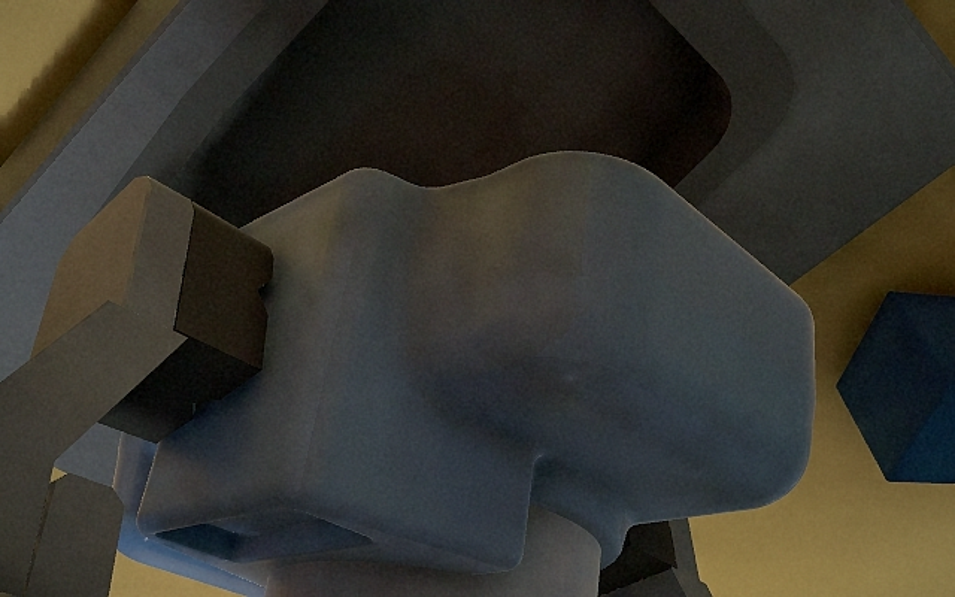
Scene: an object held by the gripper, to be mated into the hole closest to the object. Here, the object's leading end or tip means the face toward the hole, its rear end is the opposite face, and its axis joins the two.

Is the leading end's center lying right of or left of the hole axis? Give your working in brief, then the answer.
Leading end at (428, 310), hole at (409, 212)
Gap along the axis ≈ 21.9 mm
Pushed straight in, it lands at (414, 209)
Its miss has a component of 5.4 px right
Scale that way ≈ 7.1 px/mm
Offset = 5.4 / 7.1 = 0.8 mm
Final answer: Right

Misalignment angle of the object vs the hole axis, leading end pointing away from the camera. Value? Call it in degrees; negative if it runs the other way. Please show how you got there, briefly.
If it were straight, the object would be seen about 41° from end-on
It's seen about 63° from end-on
Its rear end leans 63 - 41 = 22° farther from the camera, so its leading end points closer to the camera
Final answer: -22

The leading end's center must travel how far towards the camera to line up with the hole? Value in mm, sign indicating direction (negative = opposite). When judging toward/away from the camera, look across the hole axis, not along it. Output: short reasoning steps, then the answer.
Leading end at (428, 310), hole at (409, 212)
Gap along the axis ≈ 21.9 mm
Pushed straight in, it lands at (414, 209)
Its miss has a component of 2.5 px closer to the camera
Scale that way ≈ 5.81 px/mm
Offset = 2.5 / 5.81 = 0.4 mm
Final answer: -0.4
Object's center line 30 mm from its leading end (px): (386, 545)
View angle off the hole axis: 35°
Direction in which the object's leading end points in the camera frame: [0.14, -0.87, 0.47]
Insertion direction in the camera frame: [-0.13, -0.64, 0.76]
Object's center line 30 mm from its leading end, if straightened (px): (454, 497)
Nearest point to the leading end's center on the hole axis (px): (422, 313)
